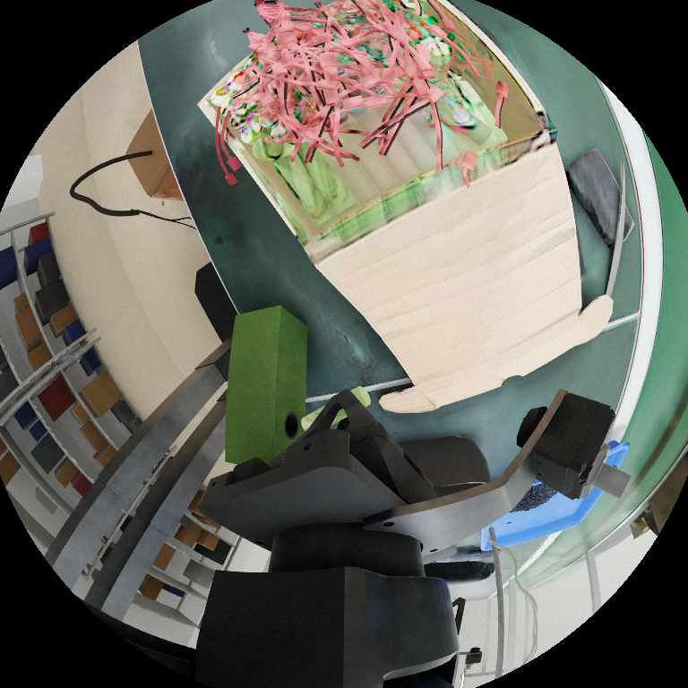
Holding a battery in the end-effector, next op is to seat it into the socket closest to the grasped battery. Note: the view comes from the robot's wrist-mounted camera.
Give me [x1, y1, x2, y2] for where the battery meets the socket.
[240, 370, 340, 470]
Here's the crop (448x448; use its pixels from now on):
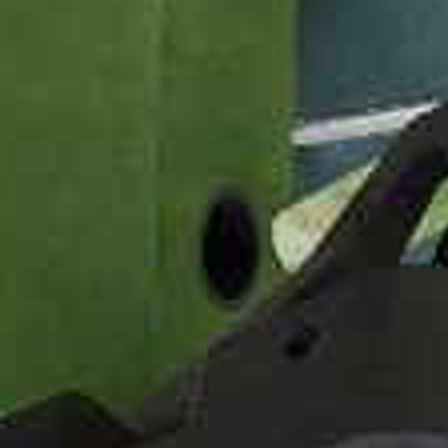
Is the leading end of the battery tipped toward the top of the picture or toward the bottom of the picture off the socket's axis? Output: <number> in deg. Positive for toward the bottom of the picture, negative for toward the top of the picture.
+24.6
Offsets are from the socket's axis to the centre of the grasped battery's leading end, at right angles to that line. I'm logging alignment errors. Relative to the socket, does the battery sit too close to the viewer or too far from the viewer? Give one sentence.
It sits too far from the viewer.
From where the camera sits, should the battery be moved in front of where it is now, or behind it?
in front
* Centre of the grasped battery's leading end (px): (296, 253)
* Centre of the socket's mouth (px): (230, 248)
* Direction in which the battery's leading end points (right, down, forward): [-0.82, 0.53, 0.22]
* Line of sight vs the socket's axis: 59.5°
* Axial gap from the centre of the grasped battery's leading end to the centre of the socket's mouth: 9.6 mm
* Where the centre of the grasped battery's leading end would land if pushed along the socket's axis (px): (244, 252)
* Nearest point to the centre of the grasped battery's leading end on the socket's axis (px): (283, 250)
